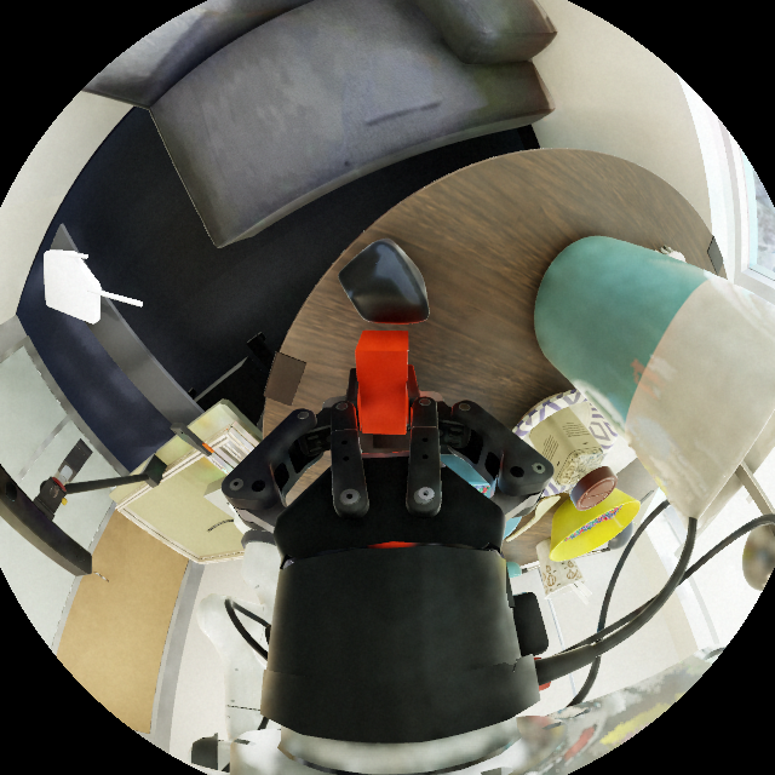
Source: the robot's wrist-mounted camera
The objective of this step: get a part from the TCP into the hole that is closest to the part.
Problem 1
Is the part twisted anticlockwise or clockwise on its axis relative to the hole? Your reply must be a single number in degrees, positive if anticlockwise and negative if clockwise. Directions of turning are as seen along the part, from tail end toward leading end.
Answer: -7
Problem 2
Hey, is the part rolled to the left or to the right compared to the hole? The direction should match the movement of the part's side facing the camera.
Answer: left
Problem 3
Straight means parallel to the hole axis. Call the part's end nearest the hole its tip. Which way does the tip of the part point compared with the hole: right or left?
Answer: Right
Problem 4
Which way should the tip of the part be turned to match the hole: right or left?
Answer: Left
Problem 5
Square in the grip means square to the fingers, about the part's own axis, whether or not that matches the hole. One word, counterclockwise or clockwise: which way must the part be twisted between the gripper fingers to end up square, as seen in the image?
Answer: counterclockwise
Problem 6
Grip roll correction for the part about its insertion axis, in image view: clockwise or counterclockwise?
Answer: counterclockwise
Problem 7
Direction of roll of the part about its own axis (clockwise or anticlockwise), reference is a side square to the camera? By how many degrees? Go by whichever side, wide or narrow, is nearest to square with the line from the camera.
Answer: clockwise, 5°
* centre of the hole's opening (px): (394, 433)
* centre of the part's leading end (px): (385, 420)
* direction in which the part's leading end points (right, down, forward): [0.02, 0.84, 0.55]
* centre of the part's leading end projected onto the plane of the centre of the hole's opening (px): (385, 431)
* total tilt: 3°
